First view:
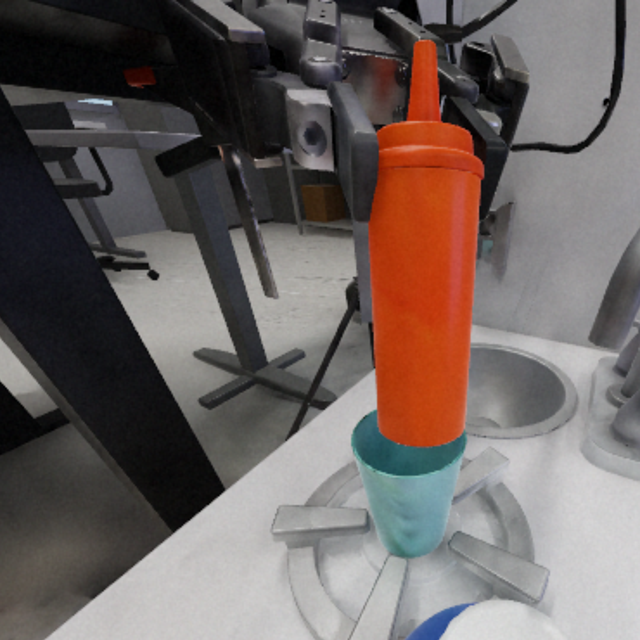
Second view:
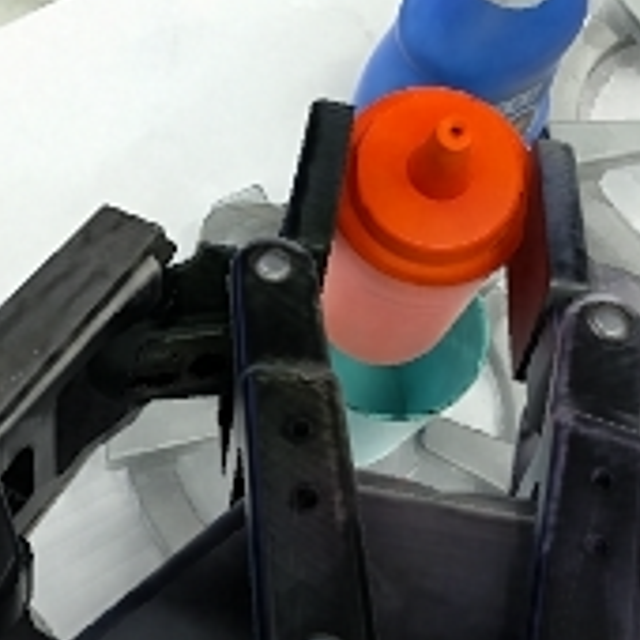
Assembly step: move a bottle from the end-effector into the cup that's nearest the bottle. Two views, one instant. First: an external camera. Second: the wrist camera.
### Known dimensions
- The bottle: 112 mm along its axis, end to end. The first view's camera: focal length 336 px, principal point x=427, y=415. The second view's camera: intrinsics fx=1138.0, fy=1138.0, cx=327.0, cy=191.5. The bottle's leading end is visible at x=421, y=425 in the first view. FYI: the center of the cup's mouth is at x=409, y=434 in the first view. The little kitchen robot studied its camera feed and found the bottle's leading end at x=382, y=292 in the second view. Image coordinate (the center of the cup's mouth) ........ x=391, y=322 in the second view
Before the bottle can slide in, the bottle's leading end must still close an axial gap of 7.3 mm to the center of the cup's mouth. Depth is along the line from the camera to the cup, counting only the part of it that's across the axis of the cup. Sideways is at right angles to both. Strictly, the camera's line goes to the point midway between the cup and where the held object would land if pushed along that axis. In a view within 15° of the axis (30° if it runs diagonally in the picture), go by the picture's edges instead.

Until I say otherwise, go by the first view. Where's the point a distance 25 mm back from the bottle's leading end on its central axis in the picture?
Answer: x=422, y=366
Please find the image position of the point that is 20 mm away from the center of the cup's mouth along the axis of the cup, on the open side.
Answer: x=408, y=396
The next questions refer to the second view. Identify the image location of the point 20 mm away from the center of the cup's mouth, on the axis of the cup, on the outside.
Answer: x=408, y=291
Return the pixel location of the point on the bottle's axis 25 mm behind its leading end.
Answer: x=394, y=268
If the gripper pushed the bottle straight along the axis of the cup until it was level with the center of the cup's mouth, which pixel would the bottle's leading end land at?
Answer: x=377, y=304
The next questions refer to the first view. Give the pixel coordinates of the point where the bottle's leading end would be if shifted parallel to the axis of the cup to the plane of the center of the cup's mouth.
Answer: x=421, y=439
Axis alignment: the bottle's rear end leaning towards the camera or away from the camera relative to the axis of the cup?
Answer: away
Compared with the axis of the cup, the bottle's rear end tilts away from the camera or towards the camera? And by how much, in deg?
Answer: 12° away
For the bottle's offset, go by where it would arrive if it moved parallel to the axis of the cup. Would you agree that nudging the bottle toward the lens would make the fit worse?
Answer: Yes
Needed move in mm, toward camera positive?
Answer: -2.7 mm
